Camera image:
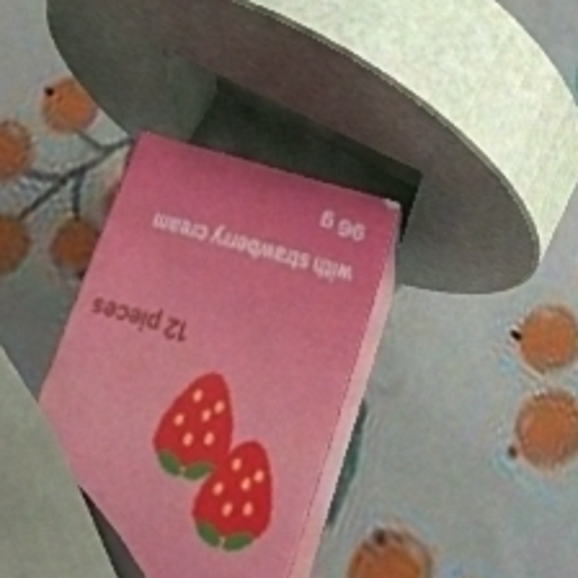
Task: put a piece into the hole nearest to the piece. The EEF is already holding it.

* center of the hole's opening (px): (291, 159)
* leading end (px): (280, 207)
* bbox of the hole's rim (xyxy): [160, 45, 422, 252]
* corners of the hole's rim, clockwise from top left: (160, 45), (422, 172), (399, 252), (183, 147)
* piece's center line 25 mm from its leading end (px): (241, 320)
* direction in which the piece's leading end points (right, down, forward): [0.27, -0.92, 0.29]
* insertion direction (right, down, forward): [0.42, -0.86, 0.29]
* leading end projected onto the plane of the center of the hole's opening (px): (301, 169)
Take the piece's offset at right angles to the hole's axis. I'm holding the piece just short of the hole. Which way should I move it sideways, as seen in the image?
Left.
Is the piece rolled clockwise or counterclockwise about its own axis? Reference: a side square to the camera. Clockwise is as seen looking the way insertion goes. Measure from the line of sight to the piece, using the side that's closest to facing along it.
counterclockwise
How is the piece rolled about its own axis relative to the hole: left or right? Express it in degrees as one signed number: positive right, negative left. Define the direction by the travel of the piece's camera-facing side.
-4.6
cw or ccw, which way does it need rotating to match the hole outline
cw
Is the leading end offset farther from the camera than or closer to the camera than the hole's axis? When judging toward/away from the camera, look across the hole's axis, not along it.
farther
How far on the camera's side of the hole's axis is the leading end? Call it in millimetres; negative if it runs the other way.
-2.5
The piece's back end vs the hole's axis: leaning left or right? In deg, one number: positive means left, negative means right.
-8.9
